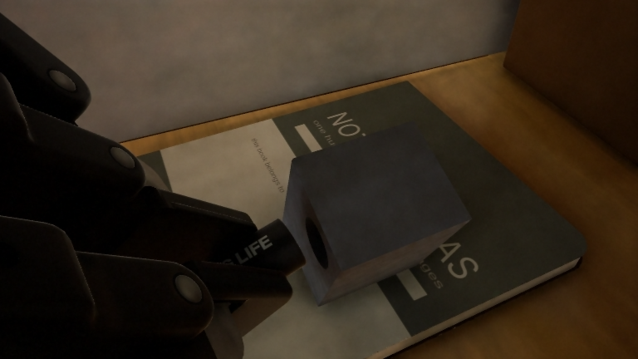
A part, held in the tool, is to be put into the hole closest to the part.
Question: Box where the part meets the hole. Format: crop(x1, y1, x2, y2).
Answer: crop(220, 180, 350, 310)
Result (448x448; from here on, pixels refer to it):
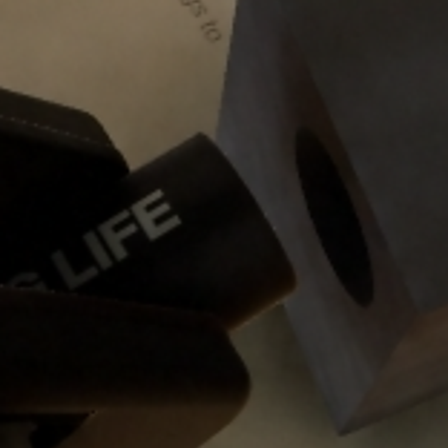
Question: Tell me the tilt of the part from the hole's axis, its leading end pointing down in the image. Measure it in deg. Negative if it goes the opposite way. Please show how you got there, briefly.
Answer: Leading end at [251, 207]
10 mm back along its center line: [138, 280]
If it were straight, that would be at [126, 254]
The difference has a component of 28.2 px down in the image
At about 13.56 px/mm, that's 28.2 / 13.56 = 2.1 mm
Its rear end leans asin(2.1 / 10) = 12° that way, so its leading end points up in the image
Answer: -12
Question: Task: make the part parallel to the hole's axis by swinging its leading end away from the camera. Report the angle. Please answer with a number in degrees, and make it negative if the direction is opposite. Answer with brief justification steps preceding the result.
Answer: If it were straight, the part would be seen about 79° from end-on
It's seen about 85° from end-on
Its rear end leans 85 - 79 = 6° farther from the camera, so its leading end points closer to the camera
Answer: 6
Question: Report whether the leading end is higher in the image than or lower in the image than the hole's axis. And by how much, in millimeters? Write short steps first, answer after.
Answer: Leading end at [251, 207], hole at [332, 216]
Gap along the axis ≈ 7.0 mm
Pushed straight in, it lands at [335, 176]
Its miss has a component of 36.4 px up in the image
Scale that way ≈ 12.8 px/mm
Offset = 36.4 / 12.8 = 2.8 mm
Answer: 2.8 mm higher
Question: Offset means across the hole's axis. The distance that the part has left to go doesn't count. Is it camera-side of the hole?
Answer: Yes.
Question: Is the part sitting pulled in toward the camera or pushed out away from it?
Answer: Pulled in toward the camera, 5.5 mm.
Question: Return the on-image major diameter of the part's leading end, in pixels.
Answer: 188
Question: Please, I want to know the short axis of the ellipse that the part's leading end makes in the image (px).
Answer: 17
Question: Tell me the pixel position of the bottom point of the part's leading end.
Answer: [301, 288]
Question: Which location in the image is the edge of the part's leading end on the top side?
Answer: [202, 128]
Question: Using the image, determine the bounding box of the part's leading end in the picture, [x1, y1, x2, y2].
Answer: [202, 128, 302, 287]
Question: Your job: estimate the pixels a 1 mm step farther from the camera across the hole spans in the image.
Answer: 2.9
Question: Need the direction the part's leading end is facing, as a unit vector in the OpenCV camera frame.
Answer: [0.83, -0.51, 0.21]
